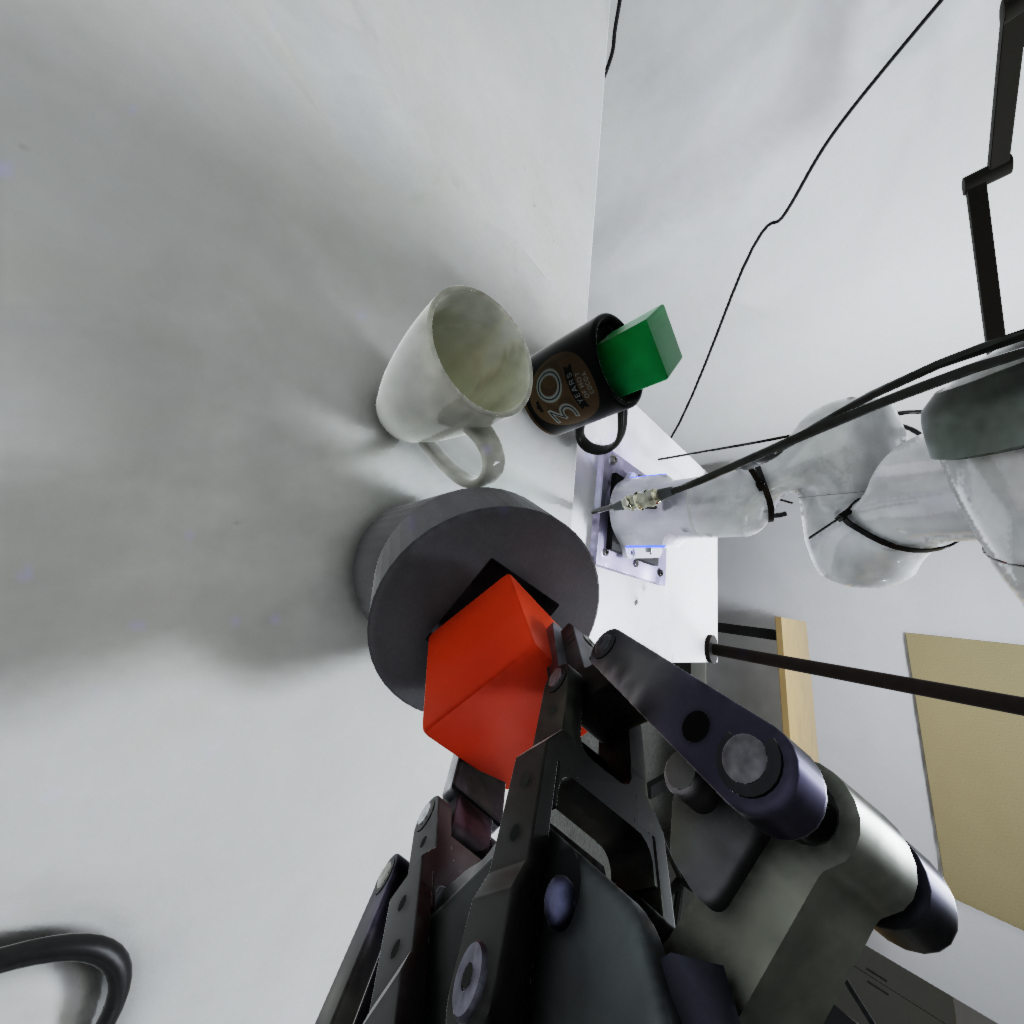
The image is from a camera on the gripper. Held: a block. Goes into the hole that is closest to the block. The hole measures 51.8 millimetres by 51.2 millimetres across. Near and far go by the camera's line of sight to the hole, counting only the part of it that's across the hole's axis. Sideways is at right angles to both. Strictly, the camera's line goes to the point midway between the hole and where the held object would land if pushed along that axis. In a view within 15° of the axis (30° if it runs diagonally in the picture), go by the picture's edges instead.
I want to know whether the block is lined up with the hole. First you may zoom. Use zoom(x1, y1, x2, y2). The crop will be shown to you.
zoom(360, 490, 640, 770)
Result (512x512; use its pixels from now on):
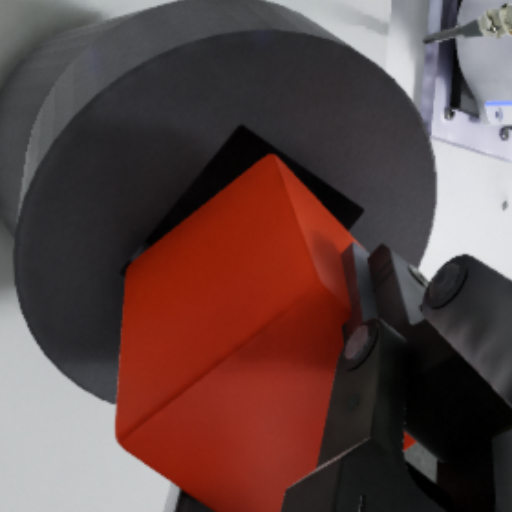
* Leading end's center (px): (255, 262)
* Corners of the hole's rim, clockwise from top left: (240, 123), (365, 210), (256, 342), (118, 273)
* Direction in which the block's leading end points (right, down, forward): [-0.18, -0.31, 0.93]
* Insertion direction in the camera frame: [-0.31, -0.27, 0.91]
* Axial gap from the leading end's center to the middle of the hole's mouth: 7 mm
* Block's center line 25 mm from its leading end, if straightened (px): (285, 327)
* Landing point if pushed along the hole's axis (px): (248, 247)
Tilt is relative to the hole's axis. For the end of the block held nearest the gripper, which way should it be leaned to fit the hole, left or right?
right
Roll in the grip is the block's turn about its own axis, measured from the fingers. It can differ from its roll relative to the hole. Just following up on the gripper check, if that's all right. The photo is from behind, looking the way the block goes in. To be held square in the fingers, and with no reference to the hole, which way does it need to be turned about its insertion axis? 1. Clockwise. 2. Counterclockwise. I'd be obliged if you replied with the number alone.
2
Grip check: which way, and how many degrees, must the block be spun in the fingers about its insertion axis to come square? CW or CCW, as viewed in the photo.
CCW 11°
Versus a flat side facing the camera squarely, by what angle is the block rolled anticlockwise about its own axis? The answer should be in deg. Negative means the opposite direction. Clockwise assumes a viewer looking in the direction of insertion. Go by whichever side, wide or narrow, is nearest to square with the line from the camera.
28
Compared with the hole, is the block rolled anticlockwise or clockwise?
Clockwise
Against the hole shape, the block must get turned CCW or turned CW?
CCW
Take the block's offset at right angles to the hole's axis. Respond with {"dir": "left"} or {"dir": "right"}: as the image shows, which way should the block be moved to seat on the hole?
{"dir": "right"}
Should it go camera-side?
Yes.
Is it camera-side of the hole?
No.
